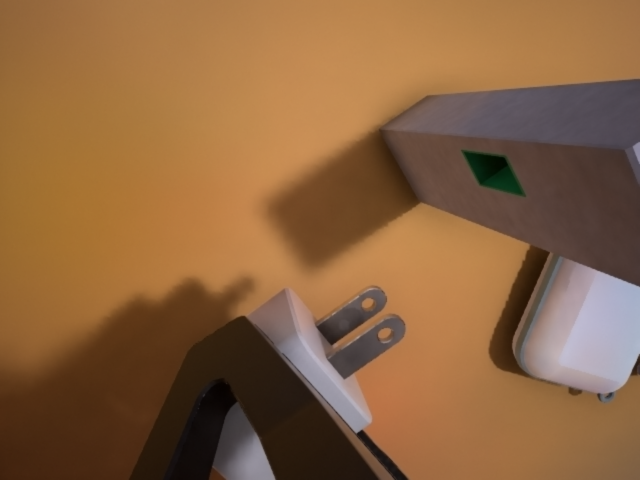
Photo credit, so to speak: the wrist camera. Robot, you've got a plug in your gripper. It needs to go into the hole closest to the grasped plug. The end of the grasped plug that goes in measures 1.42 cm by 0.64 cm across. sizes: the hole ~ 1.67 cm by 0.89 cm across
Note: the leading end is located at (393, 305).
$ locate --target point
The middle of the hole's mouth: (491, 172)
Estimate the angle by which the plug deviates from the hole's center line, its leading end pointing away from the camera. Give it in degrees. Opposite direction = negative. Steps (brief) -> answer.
Leading end at (393, 305)
30 mm back along its center line: (274, 388)
If it were straight, that would be at (271, 390)
The difference has a component of 3.3 px away from the camera
At about 0.86 px/mm, that's 3.3 / 0.86 = 3.8 mm
Its back end leans asin(3.8 / 30) = 7° that way, so its leading end points towards the camera
Final answer: -7
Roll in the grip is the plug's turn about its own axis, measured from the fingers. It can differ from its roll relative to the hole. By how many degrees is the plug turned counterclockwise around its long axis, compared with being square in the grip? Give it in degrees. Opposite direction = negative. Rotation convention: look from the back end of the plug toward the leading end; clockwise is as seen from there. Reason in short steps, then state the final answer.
Across its leading end, its midline runs from (386, 296) to (399, 314)
Square in the fingers, that would run from (387, 297) to (398, 312)
So it's rolled about 12° counterclockwise
Final answer: 12
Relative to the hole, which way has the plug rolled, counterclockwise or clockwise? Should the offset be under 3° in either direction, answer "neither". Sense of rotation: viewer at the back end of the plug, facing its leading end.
Clockwise
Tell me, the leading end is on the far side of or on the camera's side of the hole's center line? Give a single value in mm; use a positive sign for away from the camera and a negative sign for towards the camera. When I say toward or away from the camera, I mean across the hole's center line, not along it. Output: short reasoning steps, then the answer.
Leading end at (393, 305), hole at (491, 172)
Gap along the axis ≈ 33.6 mm
Pushed straight in, it lands at (524, 212)
Its miss has a component of 1.4 px towards the camera
Scale that way ≈ 1.91 px/mm
Offset = 1.4 / 1.91 = 0.7 mm
Final answer: -0.7
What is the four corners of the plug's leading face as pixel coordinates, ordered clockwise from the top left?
(376, 281), (389, 298), (411, 331), (397, 312)
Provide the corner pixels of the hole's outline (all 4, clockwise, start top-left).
(463, 151), (504, 157), (523, 194), (480, 184)
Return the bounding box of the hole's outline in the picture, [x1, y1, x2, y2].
[463, 151, 523, 194]
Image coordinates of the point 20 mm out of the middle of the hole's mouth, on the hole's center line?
(414, 225)
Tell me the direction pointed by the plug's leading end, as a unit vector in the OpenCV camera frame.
[0.81, -0.58, -0.06]
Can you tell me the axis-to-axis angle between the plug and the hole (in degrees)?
7
